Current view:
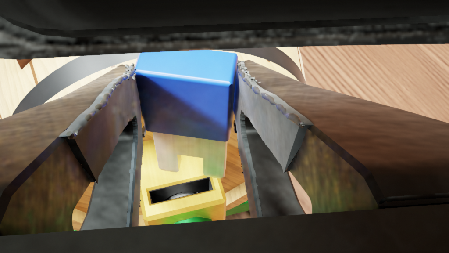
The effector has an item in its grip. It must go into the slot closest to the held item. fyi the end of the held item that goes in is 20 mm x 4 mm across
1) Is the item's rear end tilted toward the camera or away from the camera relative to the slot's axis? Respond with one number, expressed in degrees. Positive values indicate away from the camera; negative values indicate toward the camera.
0

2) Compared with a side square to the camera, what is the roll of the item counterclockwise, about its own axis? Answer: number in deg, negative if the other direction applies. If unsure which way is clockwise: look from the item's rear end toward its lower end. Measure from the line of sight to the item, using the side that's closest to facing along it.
-13

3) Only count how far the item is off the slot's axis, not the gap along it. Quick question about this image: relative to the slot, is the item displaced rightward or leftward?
It's displaced rightward.

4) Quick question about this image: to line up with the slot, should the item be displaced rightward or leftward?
It should be displaced leftward.

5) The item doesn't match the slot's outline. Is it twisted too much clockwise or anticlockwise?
clockwise

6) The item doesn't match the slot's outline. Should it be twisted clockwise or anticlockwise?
anticlockwise

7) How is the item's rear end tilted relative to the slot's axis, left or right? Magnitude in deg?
0°

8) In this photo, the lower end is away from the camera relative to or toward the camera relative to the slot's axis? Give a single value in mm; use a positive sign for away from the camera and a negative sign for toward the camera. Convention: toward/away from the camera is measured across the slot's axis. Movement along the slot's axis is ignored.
-2

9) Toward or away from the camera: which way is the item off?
Toward the camera
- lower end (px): (192, 171)
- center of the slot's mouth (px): (180, 189)
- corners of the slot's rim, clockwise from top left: (147, 189), (209, 175), (213, 189), (150, 204)
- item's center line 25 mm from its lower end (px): (190, 126)
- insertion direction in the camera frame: [-0.02, 0.56, 0.83]
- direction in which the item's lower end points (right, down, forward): [-0.03, 0.56, 0.83]
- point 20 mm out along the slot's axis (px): (177, 159)
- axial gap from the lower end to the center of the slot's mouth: 15 mm
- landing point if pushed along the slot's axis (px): (194, 193)
